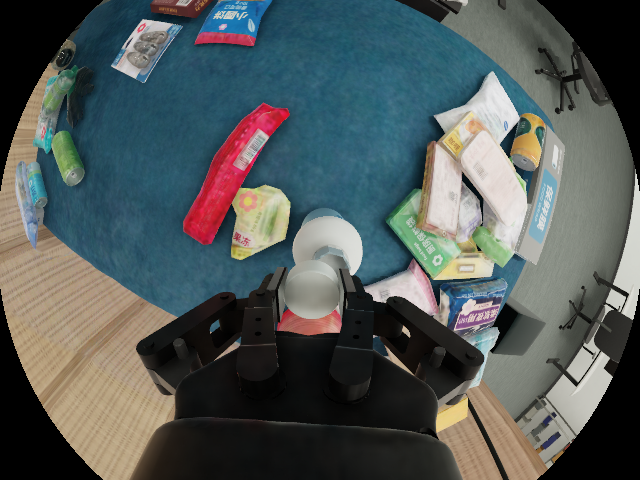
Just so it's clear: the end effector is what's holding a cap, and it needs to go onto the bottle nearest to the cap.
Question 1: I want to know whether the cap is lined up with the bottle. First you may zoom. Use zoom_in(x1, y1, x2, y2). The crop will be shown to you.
zoom_in(250, 220, 390, 360)
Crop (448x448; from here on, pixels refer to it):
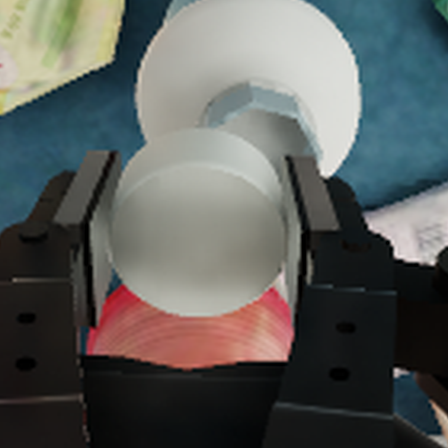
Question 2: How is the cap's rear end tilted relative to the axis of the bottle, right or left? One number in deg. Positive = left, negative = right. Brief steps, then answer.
Leading end at (199, 206)
10 mm back along its center line: (198, 228)
If it were straight, that would be at (198, 227)
The difference has a component of 0.2 px left
At about 4.95 px/mm, that's 0.2 / 4.95 = 0.0 mm
Its rear end leans asin(0.0 / 10) = 0° that way
Answer: 0
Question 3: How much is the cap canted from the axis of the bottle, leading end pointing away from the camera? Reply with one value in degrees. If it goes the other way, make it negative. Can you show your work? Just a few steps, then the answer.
If it were straight, the cap would be seen about 26° from end-on
It's seen about 28° from end-on
Its rear end leans 28 - 26 = 2° away from the camera, so its leading end points towards the camera
Answer: -2
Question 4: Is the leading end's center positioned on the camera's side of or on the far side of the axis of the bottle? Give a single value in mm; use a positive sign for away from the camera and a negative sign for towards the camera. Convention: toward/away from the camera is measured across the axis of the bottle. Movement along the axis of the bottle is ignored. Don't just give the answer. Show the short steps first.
Leading end at (199, 206), bottle at (260, 161)
Gap along the axis ≈ 19.0 mm
Pushed straight on, it lands at (200, 171)
Its miss has a component of 4.8 px away from the camera
Scale that way ≈ 3.84 px/mm
Offset = 4.8 / 3.84 = 1.2 mm
Answer: 1.2
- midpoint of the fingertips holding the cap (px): (200, 205)
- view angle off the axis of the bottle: 23 degrees
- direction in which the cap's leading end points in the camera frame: [-0.02, -0.28, 0.96]
